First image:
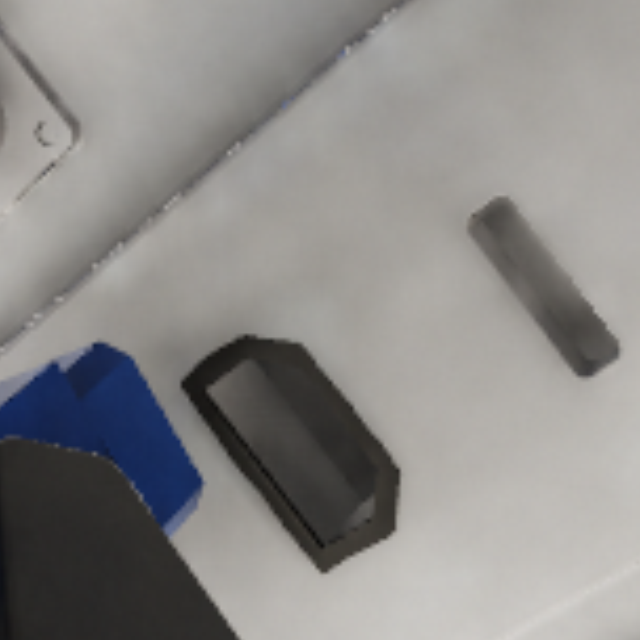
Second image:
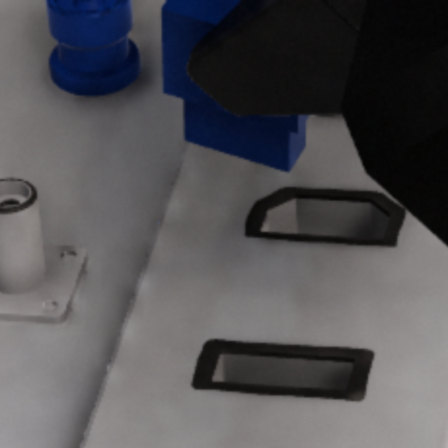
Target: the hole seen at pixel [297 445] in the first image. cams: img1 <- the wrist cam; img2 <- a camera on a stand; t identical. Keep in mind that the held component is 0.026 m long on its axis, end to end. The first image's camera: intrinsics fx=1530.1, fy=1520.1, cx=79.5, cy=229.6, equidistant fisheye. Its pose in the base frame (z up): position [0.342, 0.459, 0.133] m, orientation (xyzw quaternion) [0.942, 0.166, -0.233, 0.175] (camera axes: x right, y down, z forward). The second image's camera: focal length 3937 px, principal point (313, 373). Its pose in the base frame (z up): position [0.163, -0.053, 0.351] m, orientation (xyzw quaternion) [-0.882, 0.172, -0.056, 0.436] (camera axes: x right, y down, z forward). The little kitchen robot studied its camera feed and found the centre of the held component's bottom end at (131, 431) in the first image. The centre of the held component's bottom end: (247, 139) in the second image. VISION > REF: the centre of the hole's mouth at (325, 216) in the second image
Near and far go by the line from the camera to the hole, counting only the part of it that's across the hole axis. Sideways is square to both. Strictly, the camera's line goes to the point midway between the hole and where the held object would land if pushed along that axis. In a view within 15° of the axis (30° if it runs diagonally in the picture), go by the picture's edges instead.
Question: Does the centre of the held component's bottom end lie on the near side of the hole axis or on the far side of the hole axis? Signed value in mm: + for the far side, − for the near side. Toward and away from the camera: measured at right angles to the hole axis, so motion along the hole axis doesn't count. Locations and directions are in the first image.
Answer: +1.9
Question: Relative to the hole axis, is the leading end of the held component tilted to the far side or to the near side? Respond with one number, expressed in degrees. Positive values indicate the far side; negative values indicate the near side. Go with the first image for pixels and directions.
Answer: -8
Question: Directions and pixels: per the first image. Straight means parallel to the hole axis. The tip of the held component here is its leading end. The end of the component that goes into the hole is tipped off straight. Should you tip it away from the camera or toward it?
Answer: away
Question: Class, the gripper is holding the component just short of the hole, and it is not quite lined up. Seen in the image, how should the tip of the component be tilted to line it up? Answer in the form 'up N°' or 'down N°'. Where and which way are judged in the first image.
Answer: down 4°
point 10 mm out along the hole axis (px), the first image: (252, 489)
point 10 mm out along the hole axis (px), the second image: (322, 160)
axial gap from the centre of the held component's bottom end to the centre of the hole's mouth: 15.0 mm
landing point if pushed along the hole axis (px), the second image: (254, 223)
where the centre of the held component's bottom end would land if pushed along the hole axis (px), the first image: (208, 372)
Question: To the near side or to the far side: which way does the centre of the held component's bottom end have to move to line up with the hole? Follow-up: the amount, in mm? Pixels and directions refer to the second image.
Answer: far side, 0.5 mm
